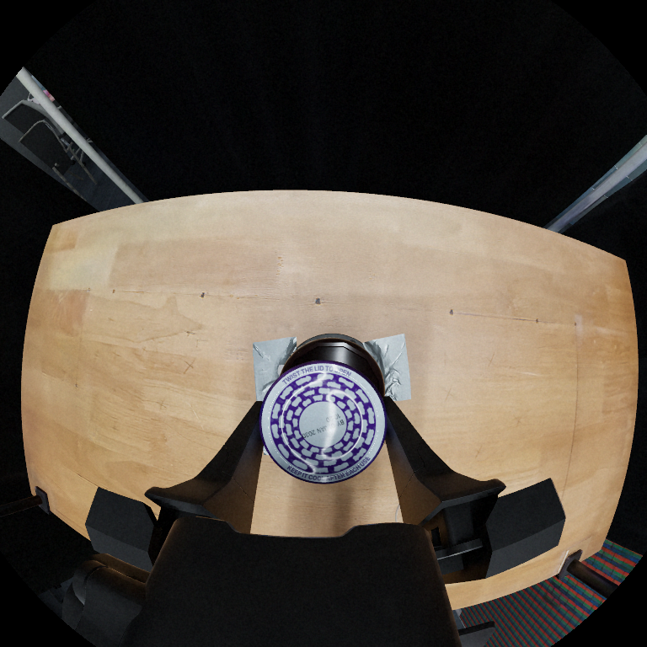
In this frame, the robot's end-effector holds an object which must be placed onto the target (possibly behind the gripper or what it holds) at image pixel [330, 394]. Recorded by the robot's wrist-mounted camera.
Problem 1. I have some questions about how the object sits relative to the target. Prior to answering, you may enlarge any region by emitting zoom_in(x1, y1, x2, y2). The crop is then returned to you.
zoom_in(210, 300, 440, 530)
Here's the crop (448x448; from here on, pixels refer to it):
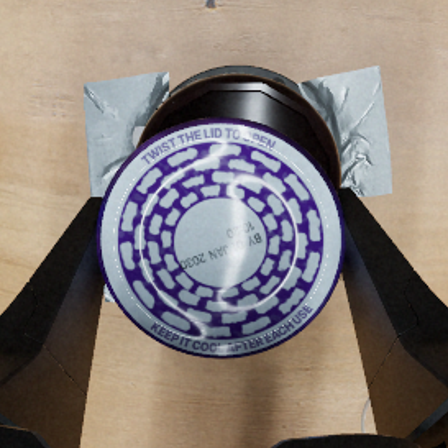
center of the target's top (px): [235, 184]
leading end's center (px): [221, 237]
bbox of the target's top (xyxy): [133, 82, 337, 283]
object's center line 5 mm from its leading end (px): [220, 241]
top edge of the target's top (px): [235, 81]
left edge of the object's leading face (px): [101, 233]
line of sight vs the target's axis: 5°
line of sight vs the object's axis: 10°
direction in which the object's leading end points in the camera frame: [0.03, 0.19, 0.98]
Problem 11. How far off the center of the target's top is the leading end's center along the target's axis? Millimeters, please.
Hard to tell when looking along the axis: probably 2 to 18 mm. A side view would help.
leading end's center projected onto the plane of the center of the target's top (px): [222, 233]
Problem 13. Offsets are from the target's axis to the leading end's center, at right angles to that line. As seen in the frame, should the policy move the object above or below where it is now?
Above
